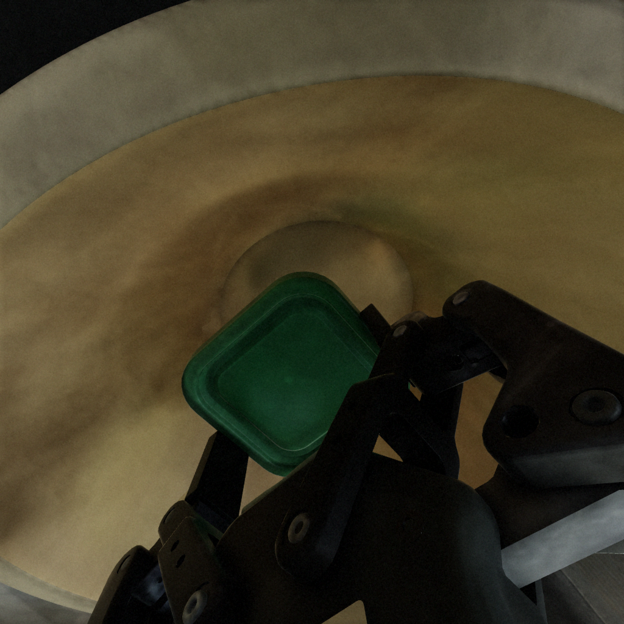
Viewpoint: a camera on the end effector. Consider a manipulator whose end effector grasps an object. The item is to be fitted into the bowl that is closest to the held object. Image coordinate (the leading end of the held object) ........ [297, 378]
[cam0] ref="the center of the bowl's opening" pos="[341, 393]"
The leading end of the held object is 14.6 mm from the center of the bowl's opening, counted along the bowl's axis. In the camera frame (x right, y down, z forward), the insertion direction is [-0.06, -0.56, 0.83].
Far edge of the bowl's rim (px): [347, 503]
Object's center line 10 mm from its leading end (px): [297, 390]
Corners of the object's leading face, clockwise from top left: [167, 374], [307, 251], [422, 382], [289, 477]
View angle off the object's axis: 31°
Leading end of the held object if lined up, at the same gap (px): [344, 414]
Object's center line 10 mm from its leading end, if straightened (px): [298, 394]
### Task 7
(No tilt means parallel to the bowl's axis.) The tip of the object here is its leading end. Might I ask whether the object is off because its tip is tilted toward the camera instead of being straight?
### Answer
No
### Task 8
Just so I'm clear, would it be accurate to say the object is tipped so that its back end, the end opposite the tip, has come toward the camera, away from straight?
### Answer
Yes
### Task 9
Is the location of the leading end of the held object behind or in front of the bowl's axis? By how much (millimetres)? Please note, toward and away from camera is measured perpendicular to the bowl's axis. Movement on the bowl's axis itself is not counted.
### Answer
29.6 mm in front
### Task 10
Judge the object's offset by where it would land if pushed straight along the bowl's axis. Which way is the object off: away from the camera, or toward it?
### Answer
toward
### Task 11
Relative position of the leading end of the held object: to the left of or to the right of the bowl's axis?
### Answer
Left
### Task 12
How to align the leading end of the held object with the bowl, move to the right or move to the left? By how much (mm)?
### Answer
21.1 mm right
